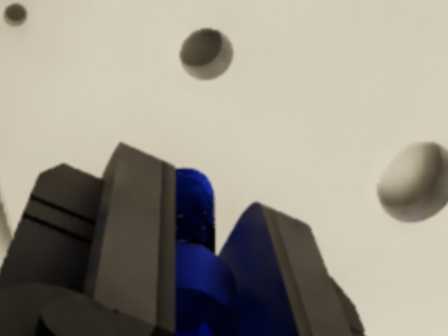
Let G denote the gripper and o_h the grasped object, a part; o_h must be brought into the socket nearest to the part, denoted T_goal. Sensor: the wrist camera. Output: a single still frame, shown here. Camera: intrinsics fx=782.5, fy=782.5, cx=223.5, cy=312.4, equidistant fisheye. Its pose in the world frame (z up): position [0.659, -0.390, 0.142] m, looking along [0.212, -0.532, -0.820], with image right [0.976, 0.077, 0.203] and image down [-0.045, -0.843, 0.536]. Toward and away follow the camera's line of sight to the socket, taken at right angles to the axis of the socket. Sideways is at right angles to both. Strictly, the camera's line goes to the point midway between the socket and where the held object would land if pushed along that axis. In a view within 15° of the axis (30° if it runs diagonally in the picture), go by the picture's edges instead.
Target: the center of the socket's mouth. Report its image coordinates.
(206, 54)
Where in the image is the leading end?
(183, 194)
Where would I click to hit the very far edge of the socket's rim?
(217, 76)
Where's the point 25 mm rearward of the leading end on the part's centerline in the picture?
(177, 314)
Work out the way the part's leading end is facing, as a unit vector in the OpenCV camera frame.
[-0.02, -0.63, 0.77]
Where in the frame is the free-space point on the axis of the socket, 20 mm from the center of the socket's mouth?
(231, 87)
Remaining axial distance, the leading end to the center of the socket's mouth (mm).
34 mm
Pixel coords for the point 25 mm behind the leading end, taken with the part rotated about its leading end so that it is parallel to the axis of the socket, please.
(221, 291)
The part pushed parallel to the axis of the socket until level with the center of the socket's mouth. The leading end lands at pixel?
(152, 115)
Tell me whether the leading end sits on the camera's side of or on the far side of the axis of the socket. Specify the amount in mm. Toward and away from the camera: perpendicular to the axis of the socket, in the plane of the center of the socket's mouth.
Far side, 5 mm
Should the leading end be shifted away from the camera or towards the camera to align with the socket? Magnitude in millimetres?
Towards, 5 mm
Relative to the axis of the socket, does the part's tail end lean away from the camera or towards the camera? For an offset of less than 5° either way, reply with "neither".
neither
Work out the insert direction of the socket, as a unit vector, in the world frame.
[0.00, 0.00, -1.00]
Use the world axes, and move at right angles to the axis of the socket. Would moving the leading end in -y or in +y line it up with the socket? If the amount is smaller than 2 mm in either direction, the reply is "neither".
+y
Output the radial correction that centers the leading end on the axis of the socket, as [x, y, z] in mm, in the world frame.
[8.6, 10.9, 0.0]
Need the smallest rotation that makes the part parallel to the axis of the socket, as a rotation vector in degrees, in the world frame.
[-7, 10, 0]
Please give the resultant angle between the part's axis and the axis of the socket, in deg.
12°
